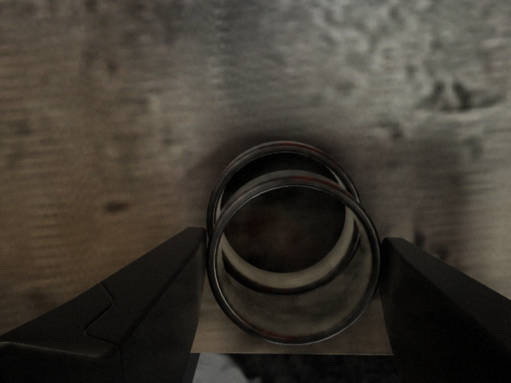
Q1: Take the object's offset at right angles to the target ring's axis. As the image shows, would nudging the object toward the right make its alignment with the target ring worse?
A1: Yes
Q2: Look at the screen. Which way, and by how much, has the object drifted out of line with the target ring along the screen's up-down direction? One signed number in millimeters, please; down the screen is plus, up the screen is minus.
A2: +6.0 mm
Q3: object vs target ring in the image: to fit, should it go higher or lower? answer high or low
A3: high
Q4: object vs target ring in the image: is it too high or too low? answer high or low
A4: low
